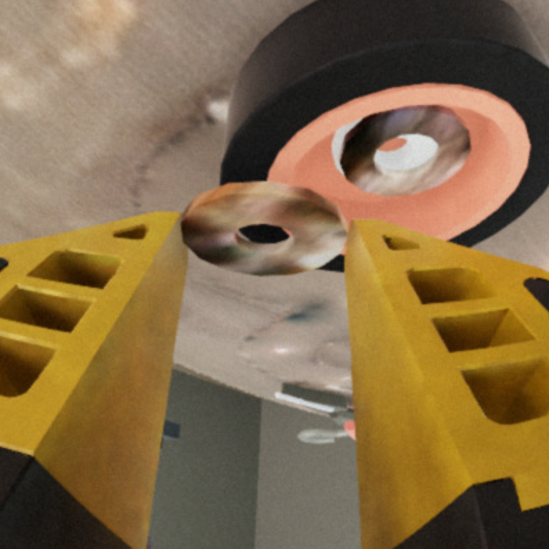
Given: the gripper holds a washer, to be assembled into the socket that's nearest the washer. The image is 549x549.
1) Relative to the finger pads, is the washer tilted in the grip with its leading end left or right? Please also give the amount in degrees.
0°

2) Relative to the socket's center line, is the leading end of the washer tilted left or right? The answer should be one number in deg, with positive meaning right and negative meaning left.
0

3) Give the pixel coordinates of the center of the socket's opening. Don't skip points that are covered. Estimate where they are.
[400, 188]

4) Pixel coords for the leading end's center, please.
[264, 229]

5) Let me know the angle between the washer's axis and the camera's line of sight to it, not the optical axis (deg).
58°

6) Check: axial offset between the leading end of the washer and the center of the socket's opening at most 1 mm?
No

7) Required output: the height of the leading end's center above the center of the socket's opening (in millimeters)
8 mm

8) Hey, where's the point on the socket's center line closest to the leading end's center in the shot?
[405, 221]

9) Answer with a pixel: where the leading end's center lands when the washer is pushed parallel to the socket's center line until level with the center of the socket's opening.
[265, 195]
